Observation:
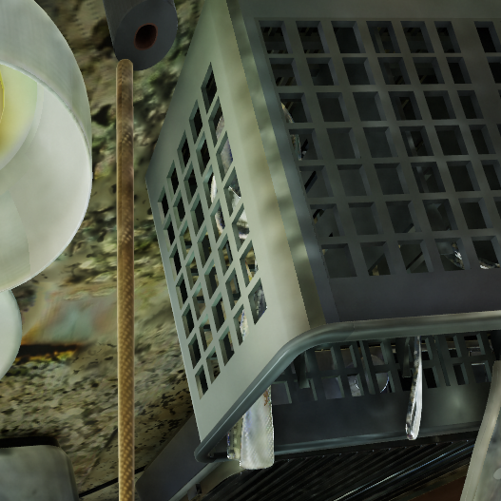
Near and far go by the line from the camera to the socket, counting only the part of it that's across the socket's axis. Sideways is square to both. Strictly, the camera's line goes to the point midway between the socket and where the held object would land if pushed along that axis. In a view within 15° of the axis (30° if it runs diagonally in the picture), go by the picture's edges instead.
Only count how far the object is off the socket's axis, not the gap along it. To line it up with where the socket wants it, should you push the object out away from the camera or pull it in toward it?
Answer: Push out

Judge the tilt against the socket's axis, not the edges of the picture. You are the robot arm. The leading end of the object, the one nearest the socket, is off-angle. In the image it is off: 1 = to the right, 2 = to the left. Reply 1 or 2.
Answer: 1

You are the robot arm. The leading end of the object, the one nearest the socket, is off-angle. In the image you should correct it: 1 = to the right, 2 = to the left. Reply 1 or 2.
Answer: 2

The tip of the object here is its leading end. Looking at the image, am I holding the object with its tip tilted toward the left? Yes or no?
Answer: No

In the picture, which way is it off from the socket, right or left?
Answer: left

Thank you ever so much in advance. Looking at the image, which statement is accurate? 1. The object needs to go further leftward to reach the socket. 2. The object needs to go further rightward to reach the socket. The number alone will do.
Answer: 2

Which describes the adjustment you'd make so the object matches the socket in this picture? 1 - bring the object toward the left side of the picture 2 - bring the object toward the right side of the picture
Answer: 2
